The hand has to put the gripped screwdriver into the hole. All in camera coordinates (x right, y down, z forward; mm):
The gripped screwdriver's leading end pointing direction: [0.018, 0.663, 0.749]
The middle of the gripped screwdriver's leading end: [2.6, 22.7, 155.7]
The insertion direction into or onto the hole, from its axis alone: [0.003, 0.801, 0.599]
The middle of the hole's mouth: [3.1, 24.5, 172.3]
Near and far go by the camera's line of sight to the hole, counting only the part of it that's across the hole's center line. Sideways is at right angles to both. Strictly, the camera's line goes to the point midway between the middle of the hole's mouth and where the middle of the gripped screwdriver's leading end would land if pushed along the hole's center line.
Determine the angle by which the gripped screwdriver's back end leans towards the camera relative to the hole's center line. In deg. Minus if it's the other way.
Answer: 12
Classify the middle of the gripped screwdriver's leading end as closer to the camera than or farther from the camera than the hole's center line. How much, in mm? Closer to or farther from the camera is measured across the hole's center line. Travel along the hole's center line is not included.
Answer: 12.2 mm closer
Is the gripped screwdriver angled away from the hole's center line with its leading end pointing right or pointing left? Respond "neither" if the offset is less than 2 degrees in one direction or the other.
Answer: neither
